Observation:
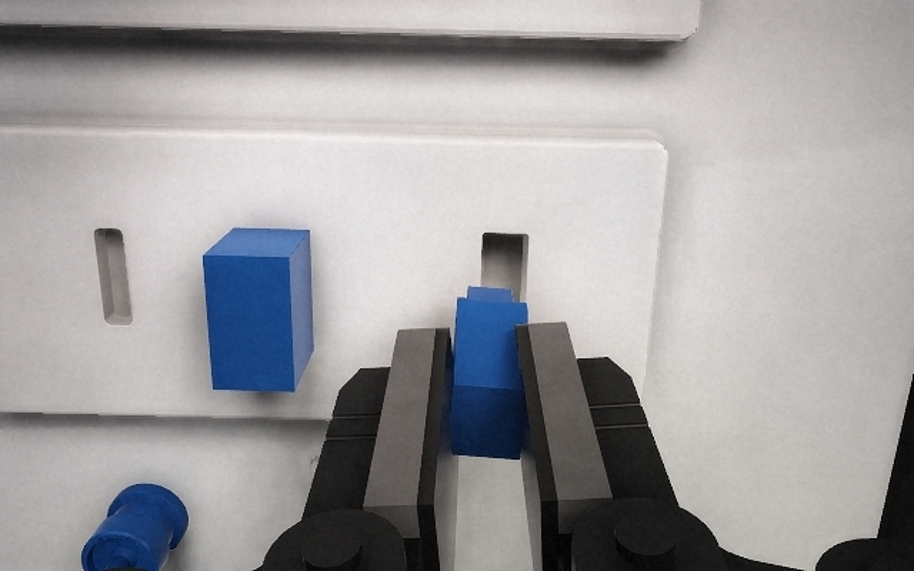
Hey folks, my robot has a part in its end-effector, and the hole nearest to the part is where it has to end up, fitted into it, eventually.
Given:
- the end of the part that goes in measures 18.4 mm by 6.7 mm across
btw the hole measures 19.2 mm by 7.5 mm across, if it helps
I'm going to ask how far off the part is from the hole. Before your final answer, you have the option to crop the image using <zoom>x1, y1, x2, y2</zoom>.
<zoom>310, 120, 650, 460</zoom>
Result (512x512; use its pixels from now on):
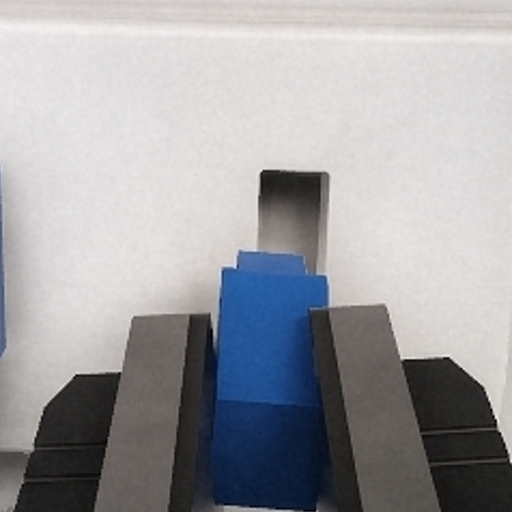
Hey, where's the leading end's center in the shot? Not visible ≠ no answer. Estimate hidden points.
(263, 337)
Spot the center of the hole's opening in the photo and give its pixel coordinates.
(291, 257)
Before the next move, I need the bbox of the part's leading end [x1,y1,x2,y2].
[223, 250, 304, 421]
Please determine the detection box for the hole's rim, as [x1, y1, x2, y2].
[256, 172, 328, 339]
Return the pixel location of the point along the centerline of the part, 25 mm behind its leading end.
(266, 452)
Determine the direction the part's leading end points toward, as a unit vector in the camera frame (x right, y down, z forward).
[0.02, -0.31, 0.95]
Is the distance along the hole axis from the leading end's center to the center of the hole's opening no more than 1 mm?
no
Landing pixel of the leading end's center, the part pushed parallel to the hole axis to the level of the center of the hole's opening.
(261, 303)
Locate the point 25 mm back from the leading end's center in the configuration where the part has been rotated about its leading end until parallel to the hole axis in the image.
(269, 453)
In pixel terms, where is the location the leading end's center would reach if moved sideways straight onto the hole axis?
(296, 289)
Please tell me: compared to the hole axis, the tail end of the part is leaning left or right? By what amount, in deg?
left, 1°
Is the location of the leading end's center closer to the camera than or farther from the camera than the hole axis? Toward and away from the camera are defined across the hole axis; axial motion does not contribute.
farther
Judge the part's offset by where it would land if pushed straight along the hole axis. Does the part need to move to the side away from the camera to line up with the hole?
No
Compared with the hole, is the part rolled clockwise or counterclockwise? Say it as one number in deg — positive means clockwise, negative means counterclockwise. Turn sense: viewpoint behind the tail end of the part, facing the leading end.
4
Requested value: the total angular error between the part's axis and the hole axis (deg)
1°
